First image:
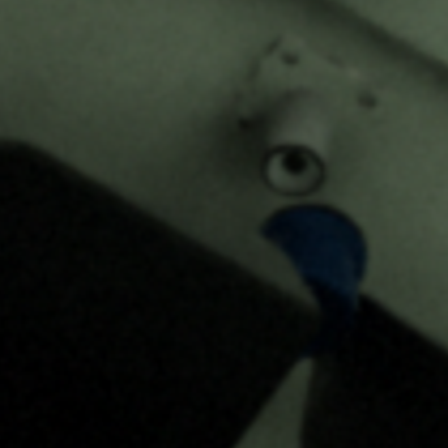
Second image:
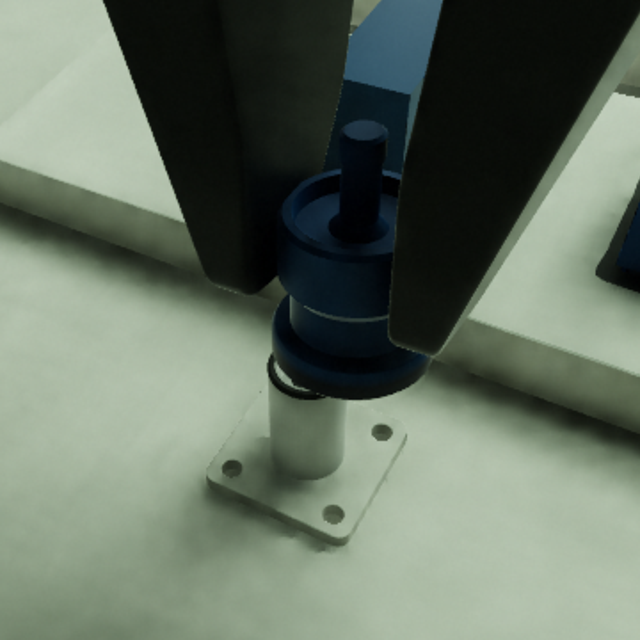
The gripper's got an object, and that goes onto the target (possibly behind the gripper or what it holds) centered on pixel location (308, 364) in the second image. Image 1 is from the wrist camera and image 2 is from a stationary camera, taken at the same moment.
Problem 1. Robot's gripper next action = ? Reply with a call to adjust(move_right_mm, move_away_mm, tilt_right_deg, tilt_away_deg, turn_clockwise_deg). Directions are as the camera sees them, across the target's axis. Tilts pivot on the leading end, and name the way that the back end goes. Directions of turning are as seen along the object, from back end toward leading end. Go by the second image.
adjust(-4.0, 5.2, 0, -6, 0)
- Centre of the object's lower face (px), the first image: [311, 249]
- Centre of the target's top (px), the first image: [292, 173]
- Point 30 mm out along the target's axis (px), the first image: [261, 324]
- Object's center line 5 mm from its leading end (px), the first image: [307, 270]
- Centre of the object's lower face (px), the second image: [351, 347]
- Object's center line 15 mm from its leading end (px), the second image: [359, 209]
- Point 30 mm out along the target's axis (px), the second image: [313, 114]
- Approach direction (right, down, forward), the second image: [0.11, 0.65, 0.75]
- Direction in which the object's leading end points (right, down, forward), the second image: [0.10, 0.73, 0.67]
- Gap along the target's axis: 9 mm
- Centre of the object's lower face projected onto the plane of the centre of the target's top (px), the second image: [347, 406]
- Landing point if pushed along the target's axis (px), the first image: [318, 209]
